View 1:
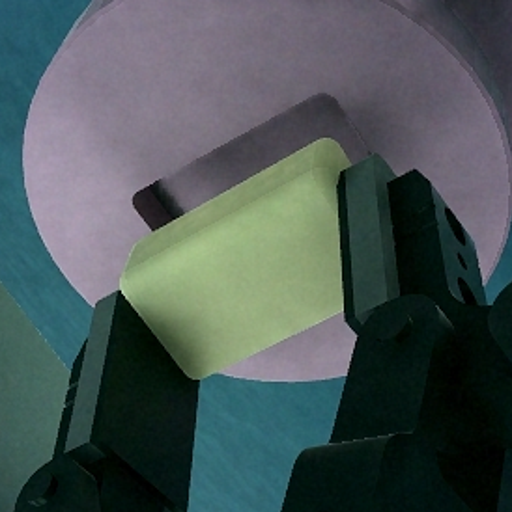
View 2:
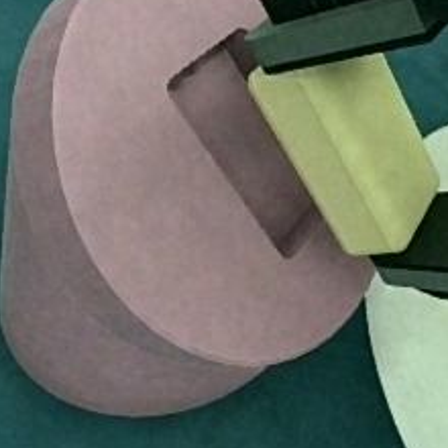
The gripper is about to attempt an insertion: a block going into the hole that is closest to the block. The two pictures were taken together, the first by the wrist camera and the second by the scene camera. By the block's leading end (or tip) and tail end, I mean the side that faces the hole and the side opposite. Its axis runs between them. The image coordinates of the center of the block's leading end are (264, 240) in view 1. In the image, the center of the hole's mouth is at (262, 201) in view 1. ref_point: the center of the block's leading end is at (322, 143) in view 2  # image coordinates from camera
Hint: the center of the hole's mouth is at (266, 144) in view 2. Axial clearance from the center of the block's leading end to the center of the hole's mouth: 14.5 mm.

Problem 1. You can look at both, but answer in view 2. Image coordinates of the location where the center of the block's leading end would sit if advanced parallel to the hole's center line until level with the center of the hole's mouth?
(272, 154)
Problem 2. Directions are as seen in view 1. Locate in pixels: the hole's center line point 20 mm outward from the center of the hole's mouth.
(247, 264)
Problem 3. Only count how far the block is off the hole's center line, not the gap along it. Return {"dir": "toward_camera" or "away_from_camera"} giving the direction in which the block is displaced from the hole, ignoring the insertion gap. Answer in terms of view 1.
{"dir": "toward_camera"}
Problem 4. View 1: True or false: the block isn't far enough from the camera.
True
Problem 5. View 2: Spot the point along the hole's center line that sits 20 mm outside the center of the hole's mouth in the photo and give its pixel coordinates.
(336, 128)
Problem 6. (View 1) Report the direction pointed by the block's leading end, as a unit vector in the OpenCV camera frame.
[0.12, -0.53, 0.84]
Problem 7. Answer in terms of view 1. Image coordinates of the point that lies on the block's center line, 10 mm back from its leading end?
(257, 270)
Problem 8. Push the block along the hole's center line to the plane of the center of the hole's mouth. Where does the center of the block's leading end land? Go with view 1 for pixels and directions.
(273, 195)
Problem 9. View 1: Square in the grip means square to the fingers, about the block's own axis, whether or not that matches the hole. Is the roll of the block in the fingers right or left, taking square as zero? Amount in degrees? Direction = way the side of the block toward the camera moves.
0°
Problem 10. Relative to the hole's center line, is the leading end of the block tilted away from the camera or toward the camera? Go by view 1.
Away
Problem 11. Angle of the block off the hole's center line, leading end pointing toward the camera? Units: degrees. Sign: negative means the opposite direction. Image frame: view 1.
-4
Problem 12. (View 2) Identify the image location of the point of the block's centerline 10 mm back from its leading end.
(363, 135)
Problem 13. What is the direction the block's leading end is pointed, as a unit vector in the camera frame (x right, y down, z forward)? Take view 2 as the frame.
[-0.83, 0.11, 0.54]
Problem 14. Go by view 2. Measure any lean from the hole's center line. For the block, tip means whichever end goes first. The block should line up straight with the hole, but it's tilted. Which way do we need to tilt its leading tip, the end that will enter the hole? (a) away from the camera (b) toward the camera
a
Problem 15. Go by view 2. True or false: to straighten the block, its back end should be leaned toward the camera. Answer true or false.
true
